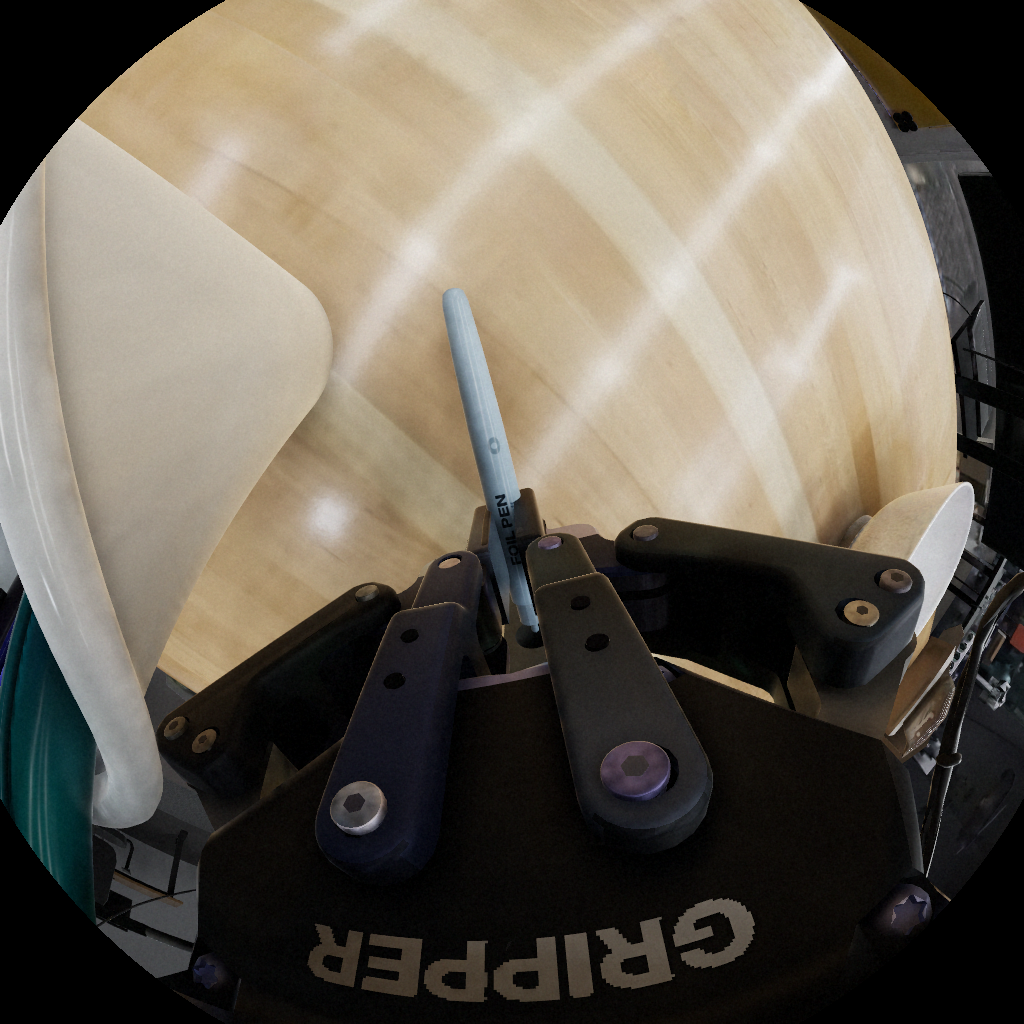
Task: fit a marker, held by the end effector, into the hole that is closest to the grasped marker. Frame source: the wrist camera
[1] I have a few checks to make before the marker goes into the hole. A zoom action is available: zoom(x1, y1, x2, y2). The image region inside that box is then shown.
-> zoom(470, 530, 630, 690)
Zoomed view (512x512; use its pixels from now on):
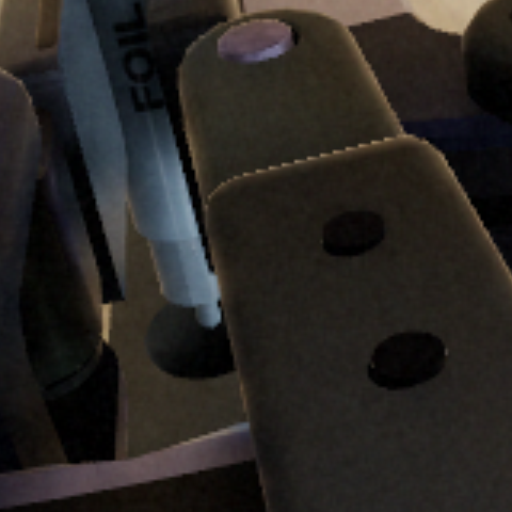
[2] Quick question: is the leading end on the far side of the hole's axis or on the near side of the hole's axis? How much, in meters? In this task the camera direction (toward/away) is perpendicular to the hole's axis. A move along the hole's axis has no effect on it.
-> near side, 0.0036 m
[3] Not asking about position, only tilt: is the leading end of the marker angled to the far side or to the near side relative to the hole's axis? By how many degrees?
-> near side, 8°
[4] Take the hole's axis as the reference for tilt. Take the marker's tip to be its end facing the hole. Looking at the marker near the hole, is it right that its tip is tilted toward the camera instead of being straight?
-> Yes
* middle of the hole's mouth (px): (208, 331)
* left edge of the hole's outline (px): (145, 348)
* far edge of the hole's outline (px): (196, 289)
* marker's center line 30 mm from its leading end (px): (150, 82)
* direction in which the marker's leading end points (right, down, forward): [0.22, 0.92, 0.33]
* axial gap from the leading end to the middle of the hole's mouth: 0.0044 m
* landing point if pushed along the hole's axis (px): (218, 352)
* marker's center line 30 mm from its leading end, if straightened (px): (151, 105)
